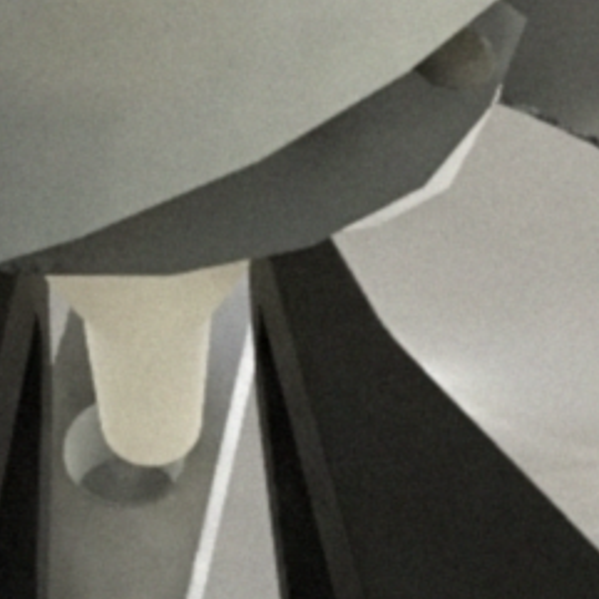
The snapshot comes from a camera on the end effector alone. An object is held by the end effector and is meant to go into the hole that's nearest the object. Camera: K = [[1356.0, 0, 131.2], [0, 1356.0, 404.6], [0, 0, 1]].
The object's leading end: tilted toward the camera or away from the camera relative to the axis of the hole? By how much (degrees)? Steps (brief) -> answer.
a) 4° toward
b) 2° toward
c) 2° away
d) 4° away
If it were straight, the object would be seen about 27° from end-on
It's seen about 31° from end-on
Its tail end leans 31 - 27 = 4° away from the camera, so its leading end points toward the camera
=> a

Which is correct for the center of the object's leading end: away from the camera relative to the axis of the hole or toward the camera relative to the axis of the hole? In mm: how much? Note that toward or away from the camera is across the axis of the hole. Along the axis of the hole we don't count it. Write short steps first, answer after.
Leading end at [151, 423], hole at [124, 450]
Gap along the axis ≈ 3.0 mm
Pushed straight in, it lands at [151, 434]
Its miss has a component of 15.6 px away from the camera
Scale that way ≈ 7.21 px/mm
Offset = 15.6 / 7.21 = 2.2 mm
=> Away, 2.2 mm

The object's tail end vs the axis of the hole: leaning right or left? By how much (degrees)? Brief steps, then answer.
Leading end at [151, 423]
50 mm back along its center line: [140, 137]
If it were straight, that would be at [153, 167]
The difference has a component of 12.6 px left
At about 11.05 px/mm, that's 12.6 / 11.05 = 1.1 mm
Its tail end leans asin(1.1 / 50) = 1° that way, so its leading end points right
=> Left, 1°

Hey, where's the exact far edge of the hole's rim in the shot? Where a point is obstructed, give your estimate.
[124, 396]

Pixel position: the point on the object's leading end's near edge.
[152, 466]

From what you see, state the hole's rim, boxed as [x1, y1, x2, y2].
[63, 396, 185, 505]

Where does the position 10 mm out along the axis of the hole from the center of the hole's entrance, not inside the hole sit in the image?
[123, 412]

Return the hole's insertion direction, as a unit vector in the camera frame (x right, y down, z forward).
[0.01, 0.47, 0.88]

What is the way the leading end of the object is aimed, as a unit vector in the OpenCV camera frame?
[0.03, 0.53, 0.85]
